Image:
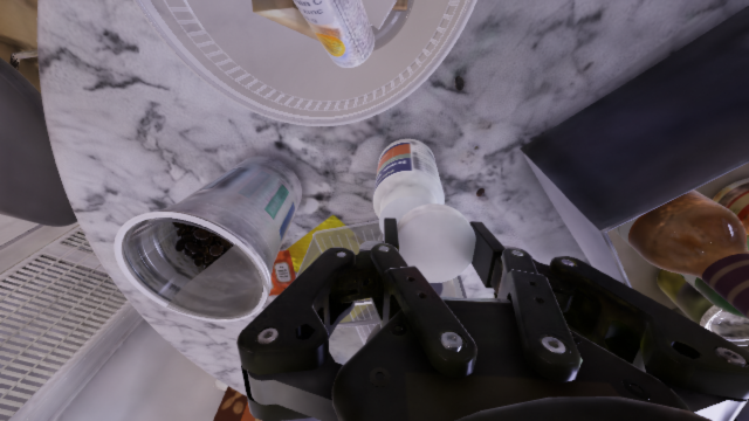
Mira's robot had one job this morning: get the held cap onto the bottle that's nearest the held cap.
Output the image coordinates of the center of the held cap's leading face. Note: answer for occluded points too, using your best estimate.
(431,240)

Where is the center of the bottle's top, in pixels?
(409,223)

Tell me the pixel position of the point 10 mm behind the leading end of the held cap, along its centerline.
(434,248)

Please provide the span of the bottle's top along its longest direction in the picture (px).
62

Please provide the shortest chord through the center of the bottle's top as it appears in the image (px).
50

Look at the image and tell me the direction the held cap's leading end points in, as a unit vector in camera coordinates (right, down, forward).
[0.04, -0.37, 0.93]

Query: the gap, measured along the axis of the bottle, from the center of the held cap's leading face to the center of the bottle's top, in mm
20.5

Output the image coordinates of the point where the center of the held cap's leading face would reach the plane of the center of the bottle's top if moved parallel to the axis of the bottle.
(428,220)

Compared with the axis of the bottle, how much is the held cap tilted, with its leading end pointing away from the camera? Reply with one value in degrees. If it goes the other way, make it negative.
11

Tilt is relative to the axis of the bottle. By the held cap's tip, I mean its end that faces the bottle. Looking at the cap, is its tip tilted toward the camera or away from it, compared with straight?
away

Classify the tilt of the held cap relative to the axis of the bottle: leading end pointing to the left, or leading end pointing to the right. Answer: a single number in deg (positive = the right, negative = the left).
-4

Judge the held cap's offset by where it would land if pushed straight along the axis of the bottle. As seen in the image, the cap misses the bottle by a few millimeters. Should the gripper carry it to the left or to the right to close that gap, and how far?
To the left, 12.6 mm

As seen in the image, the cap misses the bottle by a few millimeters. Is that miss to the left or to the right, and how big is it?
To the right, 12.6 mm
